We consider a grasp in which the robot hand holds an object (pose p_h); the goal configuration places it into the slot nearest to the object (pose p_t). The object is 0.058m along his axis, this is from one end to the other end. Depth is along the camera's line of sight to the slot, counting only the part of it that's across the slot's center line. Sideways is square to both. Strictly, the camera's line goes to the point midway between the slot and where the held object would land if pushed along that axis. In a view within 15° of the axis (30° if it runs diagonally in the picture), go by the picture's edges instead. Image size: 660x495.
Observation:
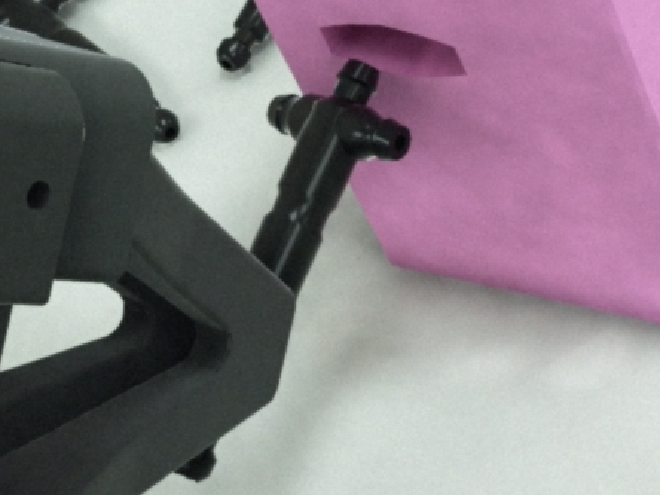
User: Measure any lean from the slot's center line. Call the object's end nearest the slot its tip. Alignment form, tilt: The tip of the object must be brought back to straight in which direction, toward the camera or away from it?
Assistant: The tip must be brought back 18.2° away from the camera.
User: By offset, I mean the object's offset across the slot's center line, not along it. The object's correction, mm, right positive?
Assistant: 1.8 mm
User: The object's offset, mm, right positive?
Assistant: -1.8 mm
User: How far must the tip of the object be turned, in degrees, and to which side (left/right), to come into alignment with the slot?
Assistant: 11.6 degrees, right
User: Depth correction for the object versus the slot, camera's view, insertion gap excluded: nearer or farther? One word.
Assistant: nearer
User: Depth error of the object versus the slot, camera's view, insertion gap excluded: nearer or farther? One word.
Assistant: farther
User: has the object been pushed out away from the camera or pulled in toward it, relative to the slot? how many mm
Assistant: pushed out away from the camera, 3.8 mm
